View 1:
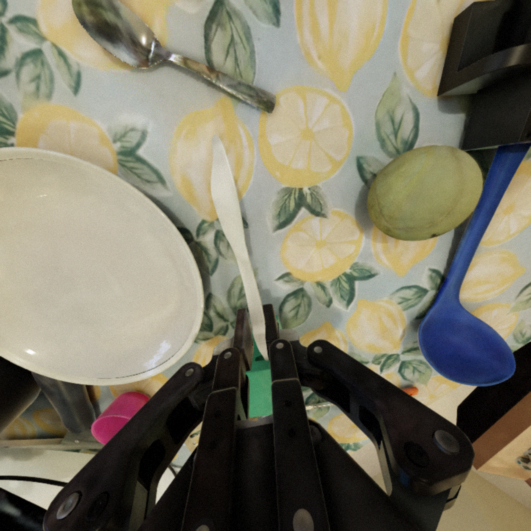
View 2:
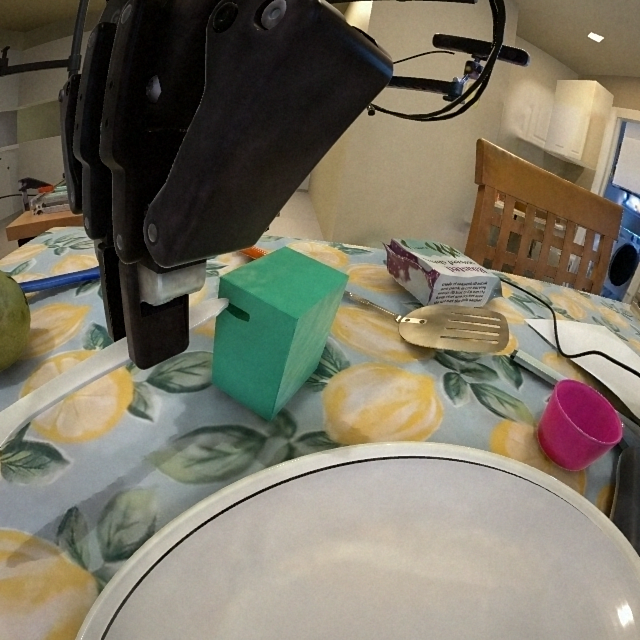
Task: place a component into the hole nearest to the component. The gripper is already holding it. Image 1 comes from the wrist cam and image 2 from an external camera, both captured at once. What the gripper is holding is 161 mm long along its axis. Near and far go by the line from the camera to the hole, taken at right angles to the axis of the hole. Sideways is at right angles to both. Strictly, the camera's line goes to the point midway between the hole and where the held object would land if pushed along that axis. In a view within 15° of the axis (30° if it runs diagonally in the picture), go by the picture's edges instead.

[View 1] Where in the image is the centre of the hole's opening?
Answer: (263, 357)
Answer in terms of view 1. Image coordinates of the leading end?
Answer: (267, 359)
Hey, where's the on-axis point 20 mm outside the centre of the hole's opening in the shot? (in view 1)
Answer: (255, 339)
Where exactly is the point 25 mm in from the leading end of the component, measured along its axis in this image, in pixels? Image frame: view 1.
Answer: (261, 334)
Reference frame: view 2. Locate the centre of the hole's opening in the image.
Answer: (236, 312)
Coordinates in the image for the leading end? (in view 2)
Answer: (227, 301)
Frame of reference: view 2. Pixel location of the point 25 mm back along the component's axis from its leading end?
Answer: (181, 324)
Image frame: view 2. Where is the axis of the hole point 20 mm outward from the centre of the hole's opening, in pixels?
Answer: (205, 332)
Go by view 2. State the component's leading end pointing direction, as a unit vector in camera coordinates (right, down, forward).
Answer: [0.54, -0.39, 0.74]
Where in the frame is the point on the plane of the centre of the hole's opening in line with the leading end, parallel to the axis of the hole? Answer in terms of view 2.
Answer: (229, 299)
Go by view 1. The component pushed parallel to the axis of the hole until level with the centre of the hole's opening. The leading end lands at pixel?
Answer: (268, 360)
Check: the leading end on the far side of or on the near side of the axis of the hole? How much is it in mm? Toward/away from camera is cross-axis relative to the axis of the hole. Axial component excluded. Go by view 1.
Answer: 5.7 mm to the near side
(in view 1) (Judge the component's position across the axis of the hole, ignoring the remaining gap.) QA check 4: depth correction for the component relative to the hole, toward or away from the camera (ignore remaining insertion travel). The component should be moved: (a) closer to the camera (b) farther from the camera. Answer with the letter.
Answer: b
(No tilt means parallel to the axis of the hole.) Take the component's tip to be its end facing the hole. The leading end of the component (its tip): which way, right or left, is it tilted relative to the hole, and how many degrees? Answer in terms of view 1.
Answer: Left, 7°
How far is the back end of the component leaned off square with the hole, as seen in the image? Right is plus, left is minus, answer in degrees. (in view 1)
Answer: 7°
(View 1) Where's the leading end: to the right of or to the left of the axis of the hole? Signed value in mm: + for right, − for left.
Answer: 2.6
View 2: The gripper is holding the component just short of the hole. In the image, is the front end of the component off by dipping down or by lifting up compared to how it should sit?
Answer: down
